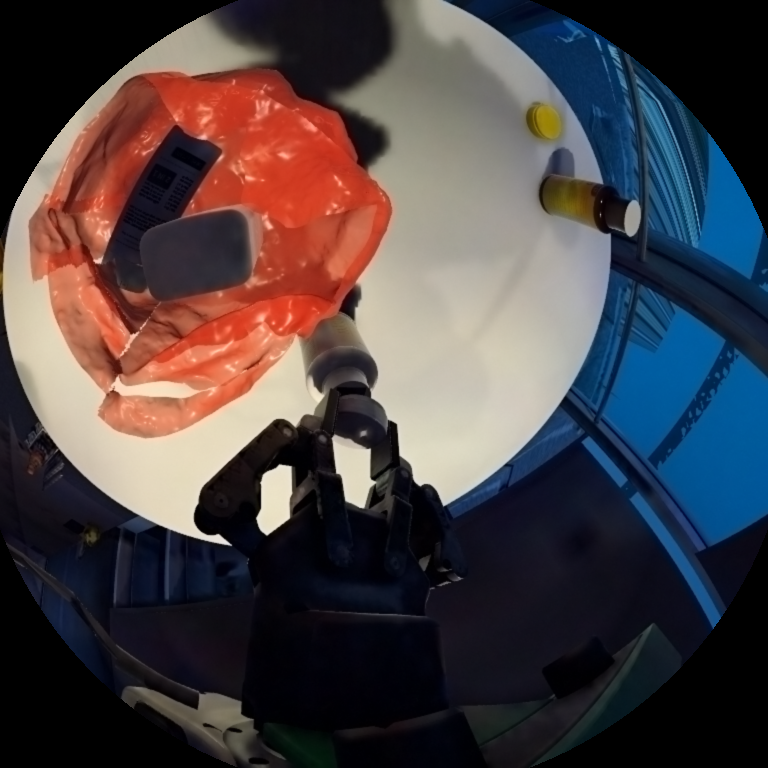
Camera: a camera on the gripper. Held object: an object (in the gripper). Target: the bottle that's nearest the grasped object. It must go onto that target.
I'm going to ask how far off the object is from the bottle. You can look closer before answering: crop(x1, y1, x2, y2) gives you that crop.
crop(300, 360, 400, 460)
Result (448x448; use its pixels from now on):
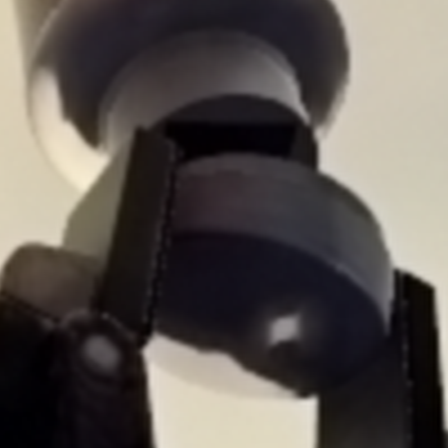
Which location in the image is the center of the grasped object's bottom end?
x=262, y=239
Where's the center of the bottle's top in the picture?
x=220, y=176
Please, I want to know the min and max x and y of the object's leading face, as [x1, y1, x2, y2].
[143, 154, 385, 313]
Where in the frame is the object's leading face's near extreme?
x=232, y=154
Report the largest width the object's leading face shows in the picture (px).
245 px
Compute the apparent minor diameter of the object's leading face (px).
153 px
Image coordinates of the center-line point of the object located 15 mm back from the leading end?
x=245, y=321
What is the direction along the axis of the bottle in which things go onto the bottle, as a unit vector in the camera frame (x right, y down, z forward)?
[-0.31, -0.61, 0.73]
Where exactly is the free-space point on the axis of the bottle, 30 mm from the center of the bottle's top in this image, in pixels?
x=270, y=317
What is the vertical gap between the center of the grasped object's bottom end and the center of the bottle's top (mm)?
15 mm
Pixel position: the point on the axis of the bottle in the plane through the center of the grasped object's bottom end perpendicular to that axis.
x=243, y=241
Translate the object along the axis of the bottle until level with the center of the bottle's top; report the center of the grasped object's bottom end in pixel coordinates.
x=238, y=174
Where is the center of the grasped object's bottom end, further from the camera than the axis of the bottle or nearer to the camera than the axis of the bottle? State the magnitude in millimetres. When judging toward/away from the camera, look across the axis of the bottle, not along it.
Further, 1 mm
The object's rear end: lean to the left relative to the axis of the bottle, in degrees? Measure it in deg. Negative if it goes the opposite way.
25
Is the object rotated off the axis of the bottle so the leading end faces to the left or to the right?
Right
